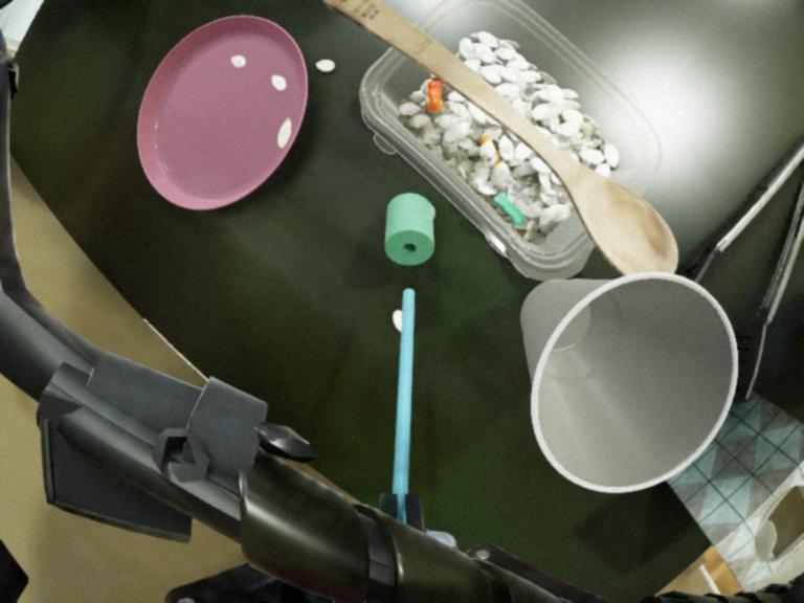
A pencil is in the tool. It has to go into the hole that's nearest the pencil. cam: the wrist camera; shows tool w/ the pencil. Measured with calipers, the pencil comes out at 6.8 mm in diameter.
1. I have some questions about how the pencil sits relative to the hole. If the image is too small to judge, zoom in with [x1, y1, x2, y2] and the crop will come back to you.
[350, 210, 470, 330]
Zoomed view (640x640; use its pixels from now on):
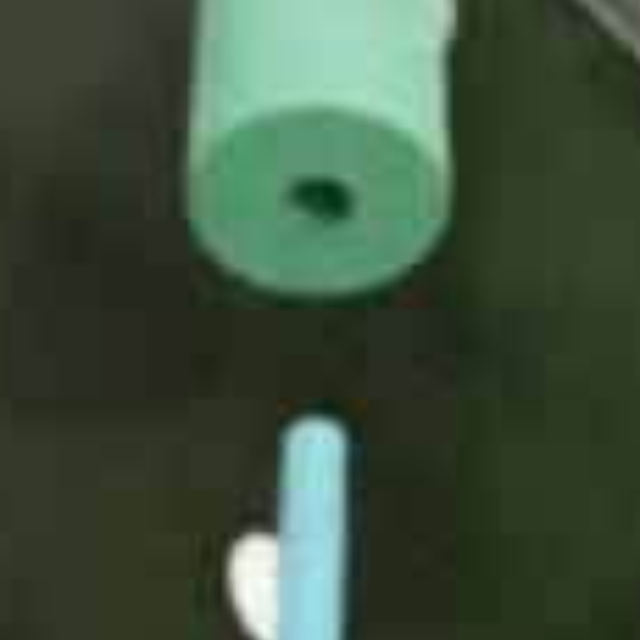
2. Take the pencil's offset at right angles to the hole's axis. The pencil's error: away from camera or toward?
Away from the camera.
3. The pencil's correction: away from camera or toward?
Toward the camera.
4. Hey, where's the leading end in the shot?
(315,434)
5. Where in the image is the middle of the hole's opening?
(317,204)
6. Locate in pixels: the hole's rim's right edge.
(353,204)
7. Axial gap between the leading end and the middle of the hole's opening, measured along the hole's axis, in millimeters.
30.5 mm
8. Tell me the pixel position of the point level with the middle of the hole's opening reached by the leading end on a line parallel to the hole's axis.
(317,241)
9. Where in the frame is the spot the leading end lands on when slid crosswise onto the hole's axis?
(315,397)
